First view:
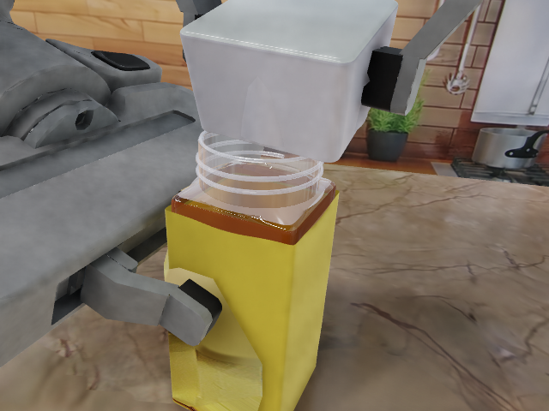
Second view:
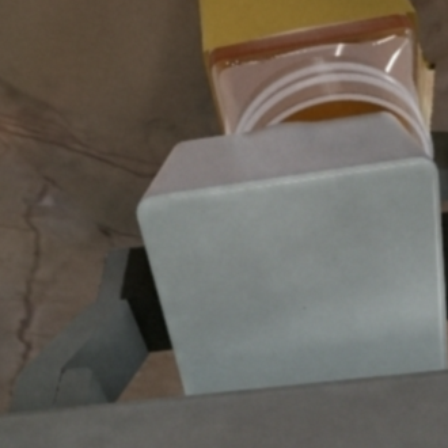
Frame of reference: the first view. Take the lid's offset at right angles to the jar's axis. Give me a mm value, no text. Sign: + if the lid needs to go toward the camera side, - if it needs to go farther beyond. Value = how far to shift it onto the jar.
-2

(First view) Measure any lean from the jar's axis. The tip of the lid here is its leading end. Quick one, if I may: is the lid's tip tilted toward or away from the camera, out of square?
Away

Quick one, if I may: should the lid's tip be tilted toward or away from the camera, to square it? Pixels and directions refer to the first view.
Toward

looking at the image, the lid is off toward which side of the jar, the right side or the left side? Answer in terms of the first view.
the right side

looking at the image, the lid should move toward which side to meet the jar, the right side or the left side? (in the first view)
the left side

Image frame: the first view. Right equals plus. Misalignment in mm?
11 mm

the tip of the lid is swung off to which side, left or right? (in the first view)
right

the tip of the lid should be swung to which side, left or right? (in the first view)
left
